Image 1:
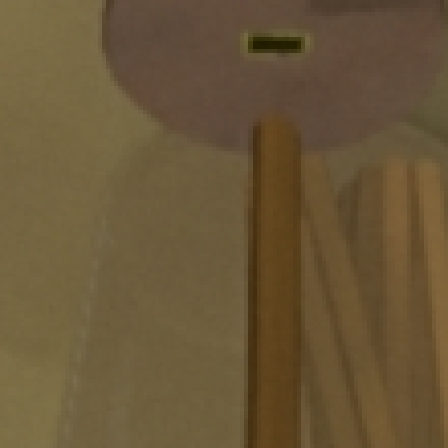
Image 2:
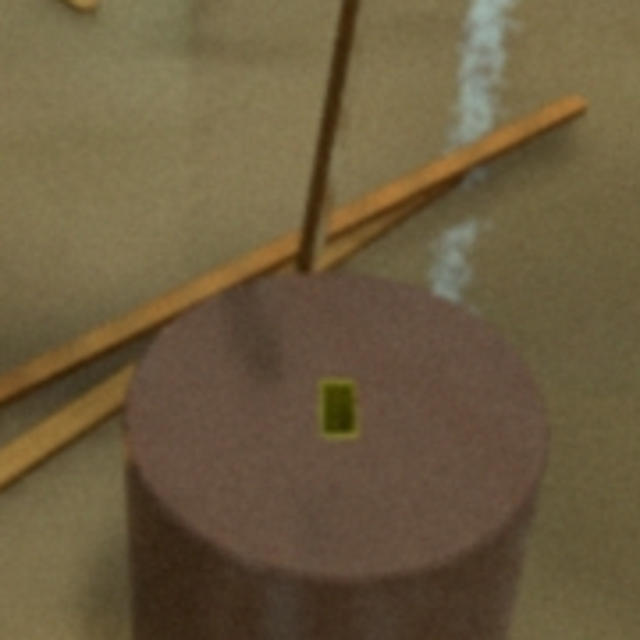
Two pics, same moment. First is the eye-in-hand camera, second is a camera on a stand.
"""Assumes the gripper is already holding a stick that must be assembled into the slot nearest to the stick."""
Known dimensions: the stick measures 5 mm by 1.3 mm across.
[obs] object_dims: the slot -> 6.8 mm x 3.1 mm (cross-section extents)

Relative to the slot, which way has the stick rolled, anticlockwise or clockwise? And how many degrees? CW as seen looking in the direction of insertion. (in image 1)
Clockwise, 18 deg
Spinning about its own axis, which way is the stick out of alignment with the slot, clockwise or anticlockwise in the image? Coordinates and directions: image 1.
It's out clockwise.
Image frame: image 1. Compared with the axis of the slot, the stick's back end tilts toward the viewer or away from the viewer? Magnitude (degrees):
Away, 5 deg
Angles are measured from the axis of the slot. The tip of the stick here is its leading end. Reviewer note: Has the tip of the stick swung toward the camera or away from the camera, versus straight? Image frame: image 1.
The tip has swung 5° toward the camera.
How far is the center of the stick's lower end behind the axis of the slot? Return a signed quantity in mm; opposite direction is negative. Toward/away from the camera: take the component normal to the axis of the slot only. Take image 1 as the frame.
-4
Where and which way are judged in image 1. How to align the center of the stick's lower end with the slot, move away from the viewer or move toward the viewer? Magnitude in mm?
Away, 4 mm
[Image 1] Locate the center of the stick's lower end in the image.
(276, 120)
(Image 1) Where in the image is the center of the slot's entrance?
(275, 44)
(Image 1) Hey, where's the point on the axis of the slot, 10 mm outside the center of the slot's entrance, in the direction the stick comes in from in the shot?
(274, 99)
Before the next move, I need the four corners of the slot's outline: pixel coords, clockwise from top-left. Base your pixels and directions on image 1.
(246, 34), (305, 35), (304, 54), (246, 52)
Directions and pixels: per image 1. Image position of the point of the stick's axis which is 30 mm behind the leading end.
(273, 347)
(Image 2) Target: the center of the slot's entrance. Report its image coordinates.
(338, 407)
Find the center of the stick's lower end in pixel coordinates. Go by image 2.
(308, 268)
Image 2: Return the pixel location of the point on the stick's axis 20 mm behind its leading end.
(342, 78)
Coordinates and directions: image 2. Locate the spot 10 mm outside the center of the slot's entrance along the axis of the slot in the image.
(345, 331)
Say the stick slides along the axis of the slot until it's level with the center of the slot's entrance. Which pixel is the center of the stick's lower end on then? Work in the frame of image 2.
(299, 405)
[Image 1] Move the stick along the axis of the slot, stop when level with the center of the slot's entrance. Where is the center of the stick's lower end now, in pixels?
(278, 21)
